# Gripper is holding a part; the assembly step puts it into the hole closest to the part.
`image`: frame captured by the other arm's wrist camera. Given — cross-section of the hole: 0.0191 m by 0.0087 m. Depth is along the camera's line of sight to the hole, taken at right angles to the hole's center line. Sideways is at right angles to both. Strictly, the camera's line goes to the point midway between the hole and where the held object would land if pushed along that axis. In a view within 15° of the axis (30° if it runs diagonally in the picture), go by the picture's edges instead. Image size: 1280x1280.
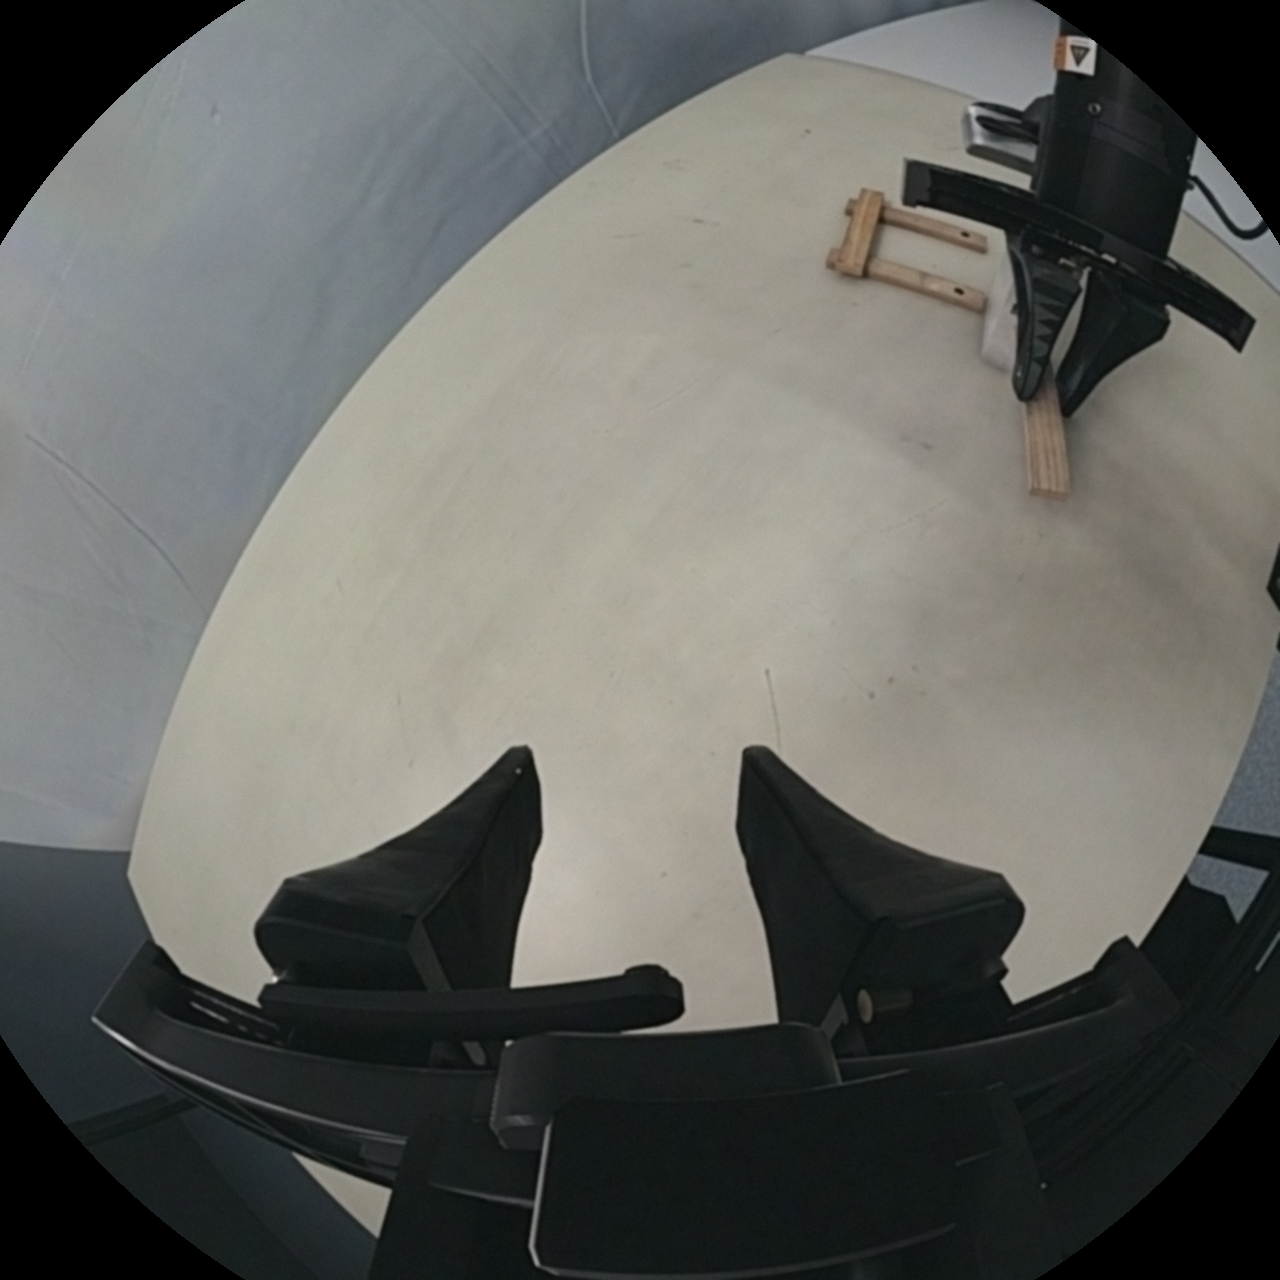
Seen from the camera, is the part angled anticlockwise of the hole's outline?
Yes

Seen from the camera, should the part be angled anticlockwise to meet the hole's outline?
No

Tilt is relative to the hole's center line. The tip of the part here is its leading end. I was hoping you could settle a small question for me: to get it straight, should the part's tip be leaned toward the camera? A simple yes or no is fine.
Yes

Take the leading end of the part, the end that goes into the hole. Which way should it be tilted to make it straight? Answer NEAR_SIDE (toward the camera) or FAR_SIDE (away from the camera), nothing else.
NEAR_SIDE

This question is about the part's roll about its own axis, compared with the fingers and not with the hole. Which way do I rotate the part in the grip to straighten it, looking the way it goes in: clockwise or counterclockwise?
clockwise

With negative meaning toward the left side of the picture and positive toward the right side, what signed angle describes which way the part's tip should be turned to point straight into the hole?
+8.2°

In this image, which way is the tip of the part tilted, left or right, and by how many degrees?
Left, 8.2 degrees

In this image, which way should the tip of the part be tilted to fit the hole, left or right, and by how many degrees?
Right, 8.2 degrees
